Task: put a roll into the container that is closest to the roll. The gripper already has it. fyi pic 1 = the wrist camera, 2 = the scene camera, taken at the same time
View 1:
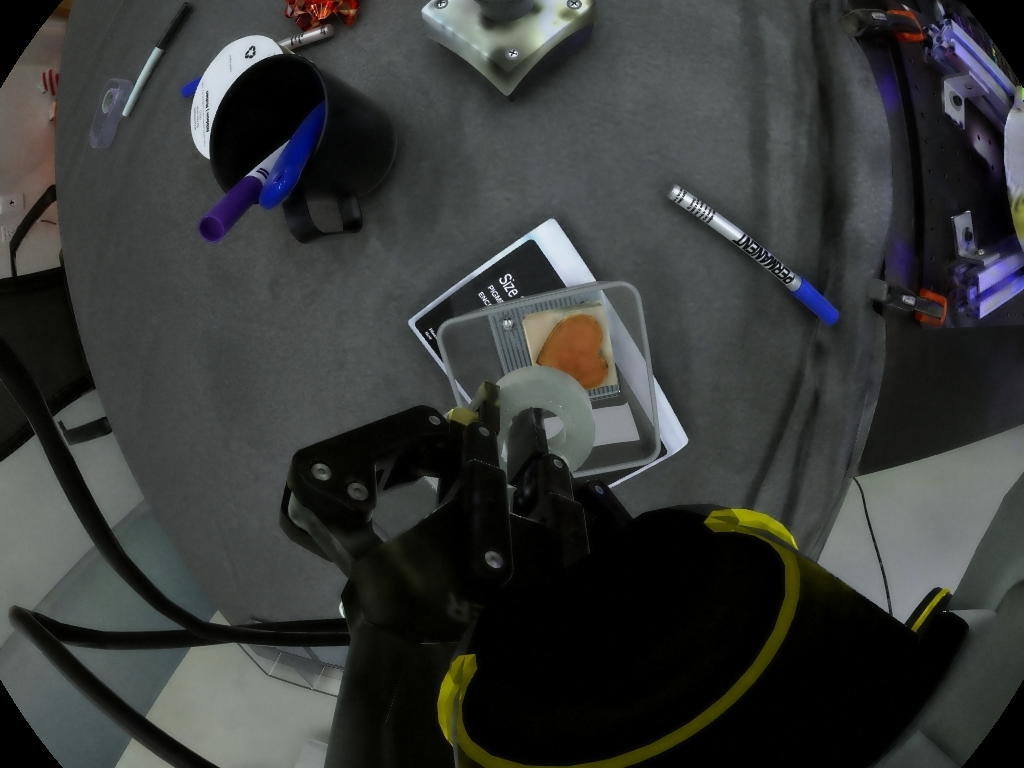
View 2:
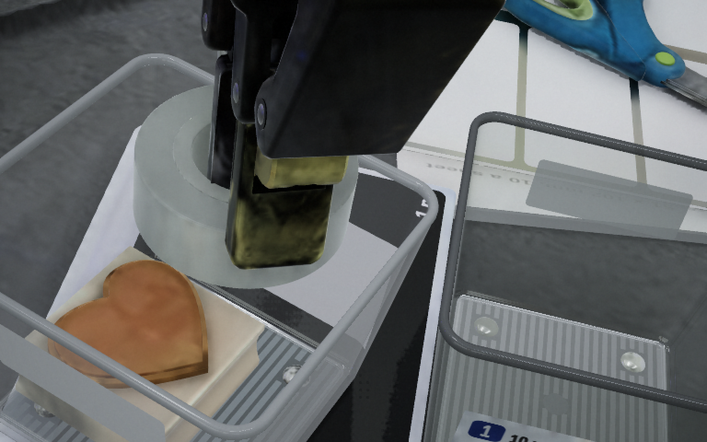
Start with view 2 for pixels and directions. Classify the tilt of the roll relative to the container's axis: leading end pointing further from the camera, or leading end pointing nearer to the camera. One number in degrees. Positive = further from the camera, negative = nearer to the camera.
0
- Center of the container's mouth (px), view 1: (554, 397)
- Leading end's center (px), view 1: (538, 416)
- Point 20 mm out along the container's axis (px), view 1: (554, 415)
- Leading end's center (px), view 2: (241, 208)
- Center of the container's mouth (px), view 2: (191, 214)
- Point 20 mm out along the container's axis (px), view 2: (196, 155)
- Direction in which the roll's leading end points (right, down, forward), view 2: [-0.15, 0.70, 0.70]
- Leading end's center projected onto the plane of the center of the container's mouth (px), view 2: (240, 216)
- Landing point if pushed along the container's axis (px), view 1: (538, 414)
